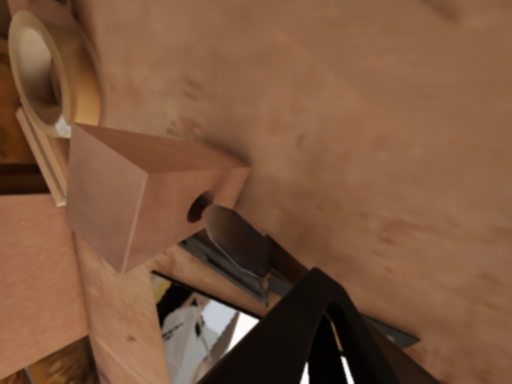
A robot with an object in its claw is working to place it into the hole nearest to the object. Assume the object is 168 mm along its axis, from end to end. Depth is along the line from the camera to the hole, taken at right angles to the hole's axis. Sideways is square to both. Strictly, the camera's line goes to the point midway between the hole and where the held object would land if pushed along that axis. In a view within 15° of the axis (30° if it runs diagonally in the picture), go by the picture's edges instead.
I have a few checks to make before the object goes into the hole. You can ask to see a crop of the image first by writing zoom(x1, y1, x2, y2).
zoom(140, 160, 320, 340)
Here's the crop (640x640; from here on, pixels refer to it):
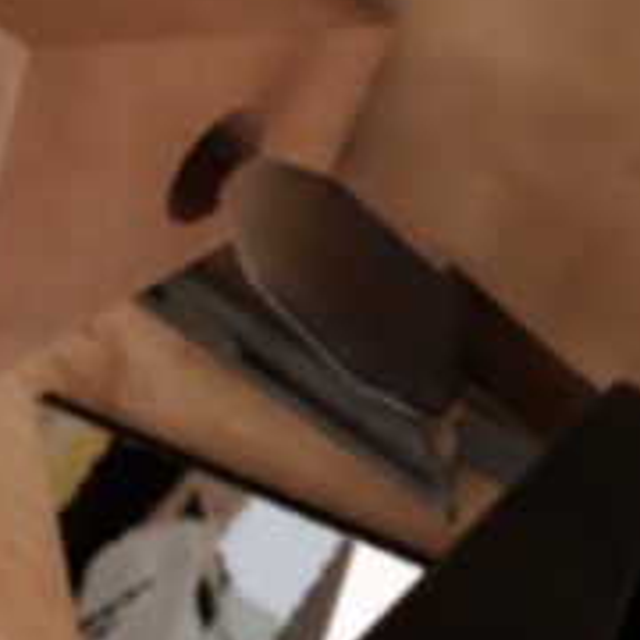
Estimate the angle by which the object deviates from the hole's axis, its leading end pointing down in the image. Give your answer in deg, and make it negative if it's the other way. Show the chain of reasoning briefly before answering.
Leading end at (243, 179)
30 mm back along its center line: (398, 322)
If it were straight, that would be at (417, 296)
The difference has a component of 32.5 px down in the image
At about 7.87 px/mm, that's 32.5 / 7.87 = 4.1 mm
Its rear end leans asin(4.1 / 30) = 8° that way, so its leading end points up in the image
Answer: -8
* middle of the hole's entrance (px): (220, 165)
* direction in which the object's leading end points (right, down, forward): [-0.76, -0.59, 0.27]
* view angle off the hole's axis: 64°
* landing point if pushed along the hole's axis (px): (225, 167)
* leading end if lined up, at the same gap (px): (238, 177)
